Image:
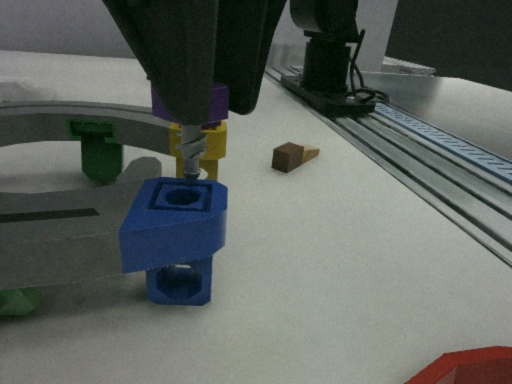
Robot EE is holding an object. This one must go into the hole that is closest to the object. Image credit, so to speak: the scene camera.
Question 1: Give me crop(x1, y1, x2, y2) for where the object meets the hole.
crop(100, 100, 240, 240)
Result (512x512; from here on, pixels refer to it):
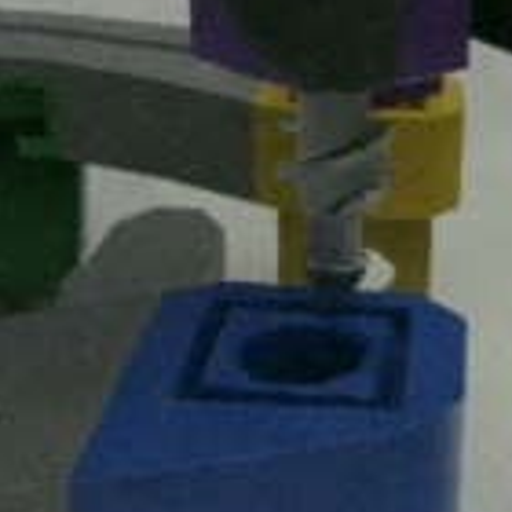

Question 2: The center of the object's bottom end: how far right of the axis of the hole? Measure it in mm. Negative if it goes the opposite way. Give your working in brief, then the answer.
Lower end at [335, 283], hole at [299, 348]
Gap along the axis ≈ 1.7 mm
Pushed straight in, it lands at [335, 297]
Its miss has a component of 36.1 px right
Scale that way ≈ 10.23 px/mm
Offset = 36.1 / 10.23 = 3.5 mm
=> 3.5

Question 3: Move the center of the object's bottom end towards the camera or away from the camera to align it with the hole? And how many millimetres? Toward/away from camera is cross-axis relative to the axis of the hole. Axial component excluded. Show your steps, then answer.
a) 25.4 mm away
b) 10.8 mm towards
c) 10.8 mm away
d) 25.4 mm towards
Lower end at [335, 283], hole at [299, 348]
Gap along the axis ≈ 1.7 mm
Pushed straight in, it lands at [335, 297]
Its miss has a component of 50.4 px away from the camera
Scale that way ≈ 4.67 px/mm
Offset = 50.4 / 4.67 = 10.8 mm
=> b

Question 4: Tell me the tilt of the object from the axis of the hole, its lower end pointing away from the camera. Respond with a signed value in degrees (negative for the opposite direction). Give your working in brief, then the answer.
If it were straight, the object would be seen about 64° from end-on
It's seen about 66° from end-on
Its rear end leans 66 - 64 = 2° away from the camera, so its lower end points towards the camera
=> -2
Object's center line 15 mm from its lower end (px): [334, 142]
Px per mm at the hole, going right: 10.7
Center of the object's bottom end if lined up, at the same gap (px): [299, 332]
